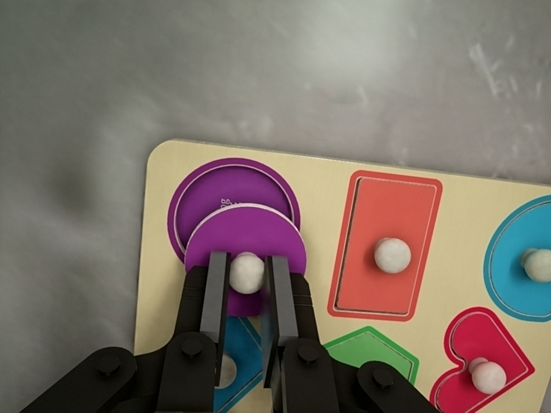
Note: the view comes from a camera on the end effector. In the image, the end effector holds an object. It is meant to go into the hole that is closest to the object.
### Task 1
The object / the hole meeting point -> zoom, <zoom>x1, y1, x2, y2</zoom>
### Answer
<zoom>90, 100, 360, 370</zoom>
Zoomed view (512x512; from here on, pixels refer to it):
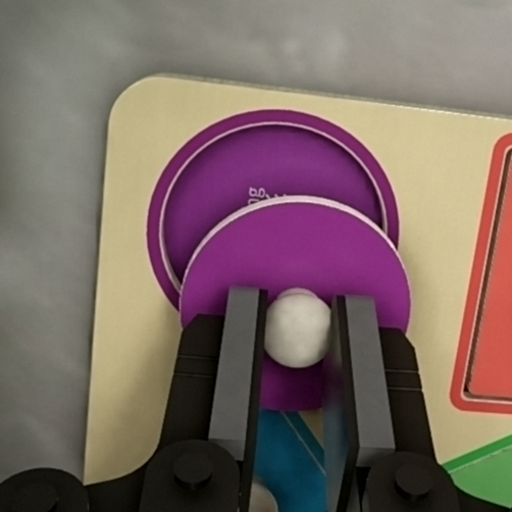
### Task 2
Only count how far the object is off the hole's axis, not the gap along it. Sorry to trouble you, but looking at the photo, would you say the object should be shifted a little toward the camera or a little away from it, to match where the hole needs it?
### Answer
toward
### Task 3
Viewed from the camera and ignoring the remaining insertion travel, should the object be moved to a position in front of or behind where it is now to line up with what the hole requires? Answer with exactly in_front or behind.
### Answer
in_front
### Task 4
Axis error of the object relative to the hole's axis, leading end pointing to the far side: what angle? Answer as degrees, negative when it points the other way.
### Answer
-3.9
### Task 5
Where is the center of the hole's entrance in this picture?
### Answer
[274, 234]
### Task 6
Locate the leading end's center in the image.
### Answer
[296, 303]
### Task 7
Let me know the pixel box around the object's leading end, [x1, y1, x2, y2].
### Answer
[181, 195, 408, 402]
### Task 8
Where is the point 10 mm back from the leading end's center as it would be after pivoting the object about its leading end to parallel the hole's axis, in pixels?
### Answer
[298, 324]
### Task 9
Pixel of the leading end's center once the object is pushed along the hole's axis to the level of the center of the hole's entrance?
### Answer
[293, 284]
